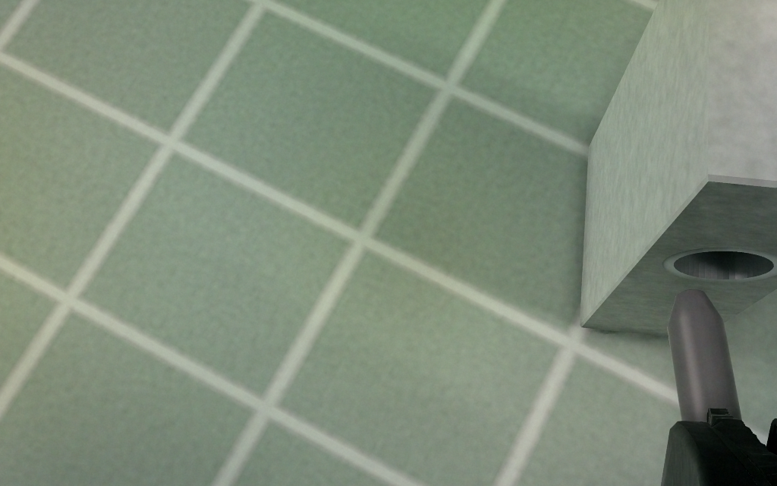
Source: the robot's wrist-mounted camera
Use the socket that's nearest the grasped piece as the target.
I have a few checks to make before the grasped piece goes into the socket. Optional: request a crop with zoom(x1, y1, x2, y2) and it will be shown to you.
zoom(507, 190, 777, 460)
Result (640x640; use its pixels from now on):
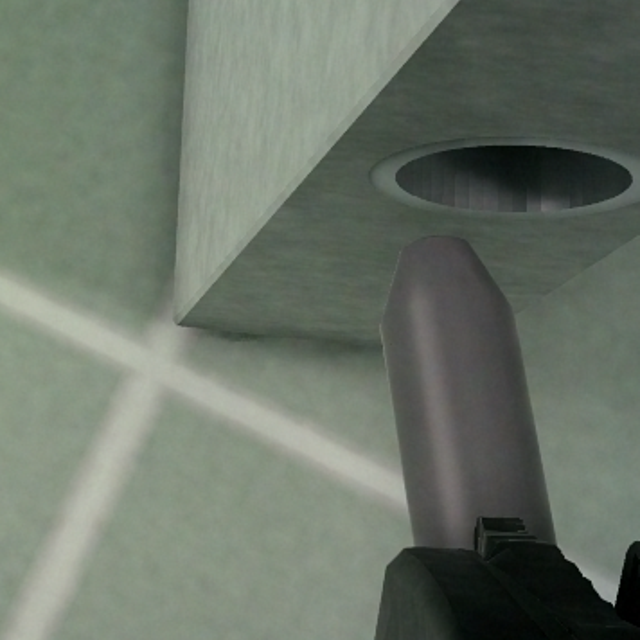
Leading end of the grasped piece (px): (433, 245)
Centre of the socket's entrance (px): (511, 180)
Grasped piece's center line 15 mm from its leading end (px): (473, 476)
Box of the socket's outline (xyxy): [395, 144, 632, 212]
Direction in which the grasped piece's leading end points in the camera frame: [-0.01, -0.90, 0.43]
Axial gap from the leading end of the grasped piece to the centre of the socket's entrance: 3.7 mm
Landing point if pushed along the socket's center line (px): (434, 189)
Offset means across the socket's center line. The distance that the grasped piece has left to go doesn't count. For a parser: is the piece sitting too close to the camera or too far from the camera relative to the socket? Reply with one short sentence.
It is too far from the camera.
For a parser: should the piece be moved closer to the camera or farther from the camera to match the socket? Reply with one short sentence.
It should be moved closer to the camera.
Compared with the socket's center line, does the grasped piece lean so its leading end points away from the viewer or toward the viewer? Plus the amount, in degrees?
Away, 5°
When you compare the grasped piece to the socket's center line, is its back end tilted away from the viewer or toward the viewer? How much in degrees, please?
Toward, 5°
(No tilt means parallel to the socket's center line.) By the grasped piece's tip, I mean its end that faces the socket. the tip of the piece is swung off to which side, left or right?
left
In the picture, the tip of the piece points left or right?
left
